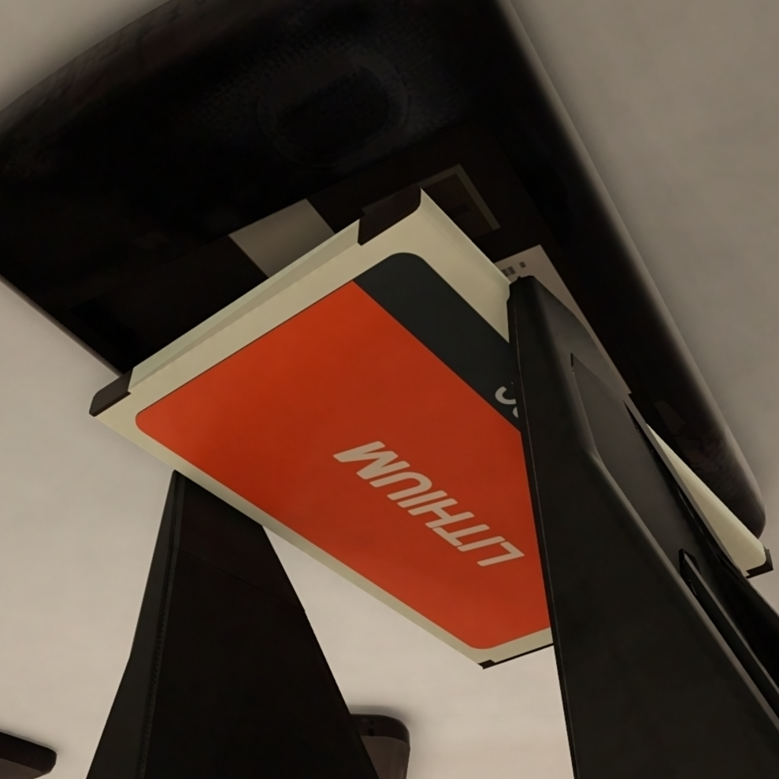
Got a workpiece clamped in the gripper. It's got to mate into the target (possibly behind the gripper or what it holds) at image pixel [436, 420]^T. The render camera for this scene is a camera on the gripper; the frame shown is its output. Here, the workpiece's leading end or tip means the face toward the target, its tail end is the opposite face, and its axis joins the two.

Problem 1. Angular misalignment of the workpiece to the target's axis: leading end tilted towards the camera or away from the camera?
away
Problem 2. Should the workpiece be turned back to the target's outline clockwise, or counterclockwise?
clockwise
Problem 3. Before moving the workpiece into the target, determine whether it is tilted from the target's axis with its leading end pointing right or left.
right
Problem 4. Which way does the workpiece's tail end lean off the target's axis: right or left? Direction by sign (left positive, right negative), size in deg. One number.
3
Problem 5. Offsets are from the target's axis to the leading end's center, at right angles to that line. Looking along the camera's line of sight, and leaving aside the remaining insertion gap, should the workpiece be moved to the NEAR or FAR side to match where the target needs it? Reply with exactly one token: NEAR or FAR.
NEAR
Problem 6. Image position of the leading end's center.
(458,477)
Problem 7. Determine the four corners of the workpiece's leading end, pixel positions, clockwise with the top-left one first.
(93,394), (417,180), (769,549), (482,650)
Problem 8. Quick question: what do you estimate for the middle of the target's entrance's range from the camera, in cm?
15.2 cm
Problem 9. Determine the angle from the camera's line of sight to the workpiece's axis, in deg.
52
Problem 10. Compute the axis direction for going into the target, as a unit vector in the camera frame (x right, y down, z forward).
[-0.03, -0.83, 0.56]
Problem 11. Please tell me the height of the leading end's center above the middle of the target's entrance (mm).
7
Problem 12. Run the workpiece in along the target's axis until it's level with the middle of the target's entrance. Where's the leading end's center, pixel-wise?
(456,438)
